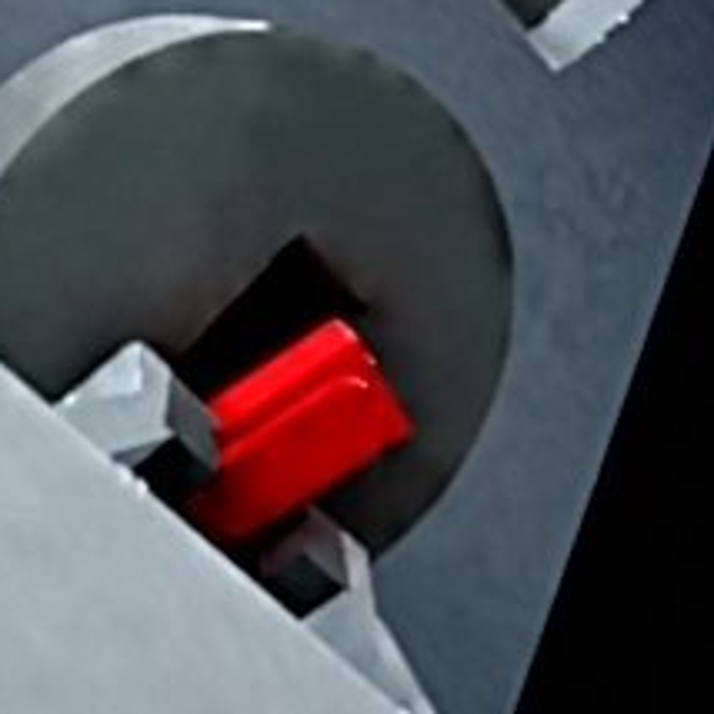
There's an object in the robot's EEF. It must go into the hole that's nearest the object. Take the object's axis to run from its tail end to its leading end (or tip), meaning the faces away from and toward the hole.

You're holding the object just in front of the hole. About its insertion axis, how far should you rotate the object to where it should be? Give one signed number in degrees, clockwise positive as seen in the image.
-11°
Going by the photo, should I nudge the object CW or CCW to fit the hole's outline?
Nudge it 11° CCW.
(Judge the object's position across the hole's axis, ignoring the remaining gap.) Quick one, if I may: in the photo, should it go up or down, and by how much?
Up, 9.1 mm
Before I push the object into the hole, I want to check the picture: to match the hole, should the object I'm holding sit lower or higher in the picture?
higher
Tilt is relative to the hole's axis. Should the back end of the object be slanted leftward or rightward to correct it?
It should be slanted rightward.
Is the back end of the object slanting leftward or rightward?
It slants leftward.
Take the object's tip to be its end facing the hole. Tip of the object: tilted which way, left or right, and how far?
10° to the right
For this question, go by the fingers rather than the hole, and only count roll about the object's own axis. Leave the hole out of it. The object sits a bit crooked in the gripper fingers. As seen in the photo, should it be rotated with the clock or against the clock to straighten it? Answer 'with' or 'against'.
against
